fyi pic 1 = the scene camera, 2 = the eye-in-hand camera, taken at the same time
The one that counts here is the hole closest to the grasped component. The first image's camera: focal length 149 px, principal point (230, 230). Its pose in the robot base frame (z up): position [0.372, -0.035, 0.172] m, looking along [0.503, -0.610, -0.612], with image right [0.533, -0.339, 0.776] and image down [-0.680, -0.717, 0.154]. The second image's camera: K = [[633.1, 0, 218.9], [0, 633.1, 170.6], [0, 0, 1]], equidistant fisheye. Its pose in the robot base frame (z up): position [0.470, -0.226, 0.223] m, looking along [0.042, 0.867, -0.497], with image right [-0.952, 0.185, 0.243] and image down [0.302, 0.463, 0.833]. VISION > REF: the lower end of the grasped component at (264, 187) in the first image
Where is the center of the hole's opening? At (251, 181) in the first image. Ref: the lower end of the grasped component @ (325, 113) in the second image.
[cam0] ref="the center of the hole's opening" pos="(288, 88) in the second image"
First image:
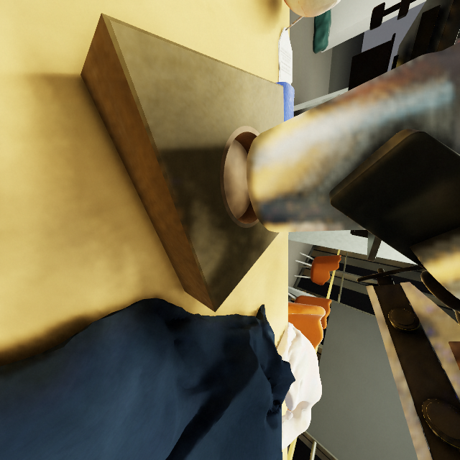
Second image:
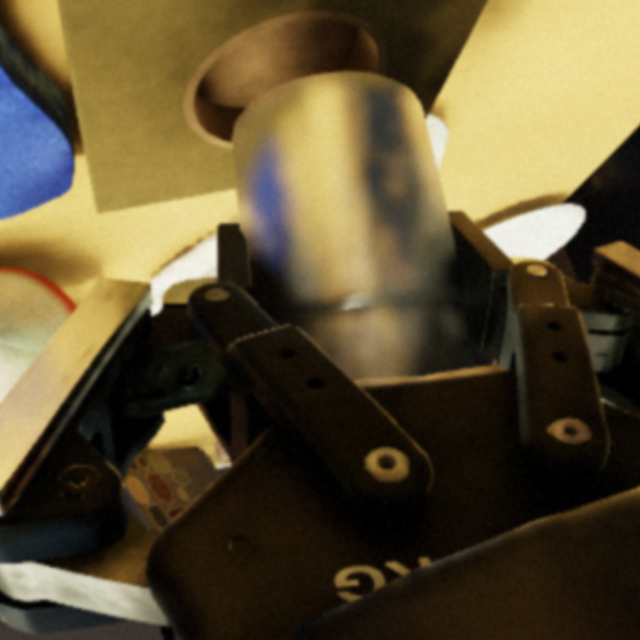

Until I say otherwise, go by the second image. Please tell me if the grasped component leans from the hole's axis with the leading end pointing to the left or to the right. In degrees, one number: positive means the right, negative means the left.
11
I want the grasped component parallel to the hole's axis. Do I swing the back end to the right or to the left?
right
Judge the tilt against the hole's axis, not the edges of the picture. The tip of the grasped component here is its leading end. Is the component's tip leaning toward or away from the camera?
It's leaning toward the camera.
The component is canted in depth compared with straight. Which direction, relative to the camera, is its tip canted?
Toward the camera
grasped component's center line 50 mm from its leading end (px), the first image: (385, 159)
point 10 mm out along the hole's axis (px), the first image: (266, 180)
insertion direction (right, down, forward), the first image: [-0.78, -0.15, 0.61]
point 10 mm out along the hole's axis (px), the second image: (299, 115)
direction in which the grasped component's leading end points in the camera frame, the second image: [-0.08, -0.92, 0.38]
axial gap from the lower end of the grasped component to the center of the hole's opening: 12.2 mm
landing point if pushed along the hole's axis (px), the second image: (311, 79)
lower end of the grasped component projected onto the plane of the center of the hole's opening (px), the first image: (247, 188)
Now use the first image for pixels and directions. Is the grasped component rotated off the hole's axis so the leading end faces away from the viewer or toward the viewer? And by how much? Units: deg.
toward, 6°
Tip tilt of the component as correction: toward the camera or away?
As correction, the tip should be tilted 6° away from the camera.
